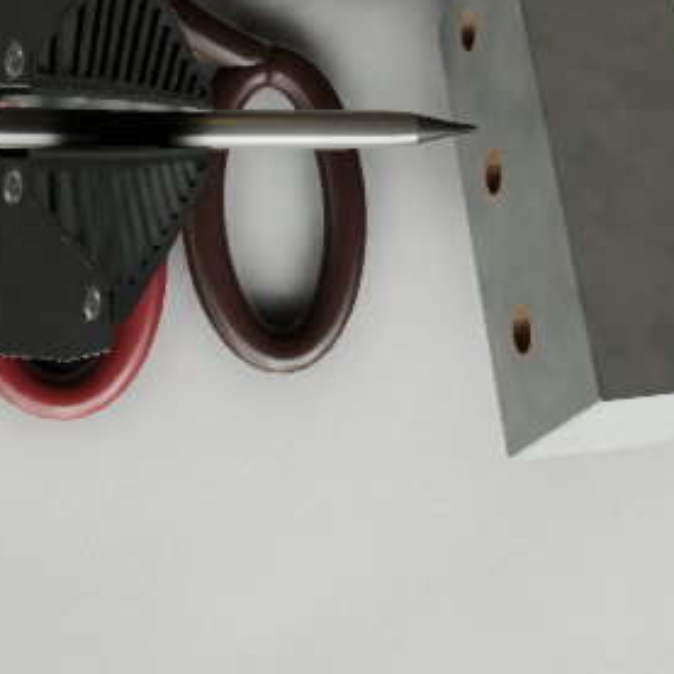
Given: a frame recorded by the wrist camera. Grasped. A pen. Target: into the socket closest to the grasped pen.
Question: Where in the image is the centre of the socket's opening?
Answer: [493, 172]
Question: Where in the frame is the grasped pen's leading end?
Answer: [476, 128]
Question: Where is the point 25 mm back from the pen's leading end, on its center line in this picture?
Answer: [358, 129]
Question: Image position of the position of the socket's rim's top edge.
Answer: [493, 149]
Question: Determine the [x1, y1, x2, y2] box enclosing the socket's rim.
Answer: [485, 150, 501, 195]
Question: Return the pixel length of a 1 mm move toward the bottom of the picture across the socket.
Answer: 5.1
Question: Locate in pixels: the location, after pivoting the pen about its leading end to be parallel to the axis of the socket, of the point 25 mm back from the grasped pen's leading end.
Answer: [355, 128]
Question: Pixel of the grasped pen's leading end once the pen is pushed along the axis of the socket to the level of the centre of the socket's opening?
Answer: [485, 128]
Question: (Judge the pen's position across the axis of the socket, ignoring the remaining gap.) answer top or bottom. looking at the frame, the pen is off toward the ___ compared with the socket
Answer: top
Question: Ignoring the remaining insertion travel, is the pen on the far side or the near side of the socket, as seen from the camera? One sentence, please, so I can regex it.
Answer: It is on the far side.
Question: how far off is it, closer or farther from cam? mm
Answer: farther, 4.3 mm
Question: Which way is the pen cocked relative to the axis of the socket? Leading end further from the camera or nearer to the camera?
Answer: Further
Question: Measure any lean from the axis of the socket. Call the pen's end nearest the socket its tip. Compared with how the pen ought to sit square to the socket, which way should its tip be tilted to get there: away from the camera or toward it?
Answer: Toward it
